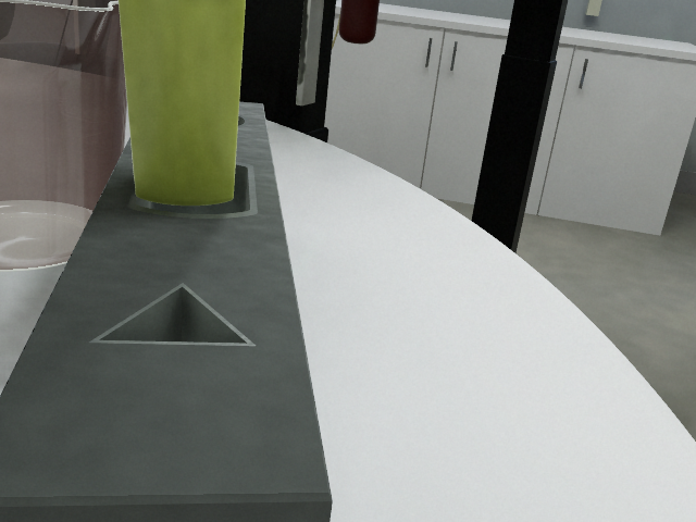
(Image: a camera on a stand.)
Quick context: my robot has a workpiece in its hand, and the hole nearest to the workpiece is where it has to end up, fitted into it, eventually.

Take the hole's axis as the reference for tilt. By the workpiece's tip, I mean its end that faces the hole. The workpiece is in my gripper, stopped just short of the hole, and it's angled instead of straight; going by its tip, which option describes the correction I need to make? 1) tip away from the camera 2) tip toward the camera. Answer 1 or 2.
2
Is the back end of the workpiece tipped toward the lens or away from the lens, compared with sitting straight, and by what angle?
Toward the lens, 2°
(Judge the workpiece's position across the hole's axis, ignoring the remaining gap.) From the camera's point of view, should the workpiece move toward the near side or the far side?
Toward the far side.
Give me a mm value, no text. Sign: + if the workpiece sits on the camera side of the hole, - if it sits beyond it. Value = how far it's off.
2.9
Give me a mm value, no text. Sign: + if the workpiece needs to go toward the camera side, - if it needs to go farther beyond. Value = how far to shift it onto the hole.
-2.9
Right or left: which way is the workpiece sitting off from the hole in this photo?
left
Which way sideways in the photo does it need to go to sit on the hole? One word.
right
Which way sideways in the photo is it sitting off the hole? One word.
left
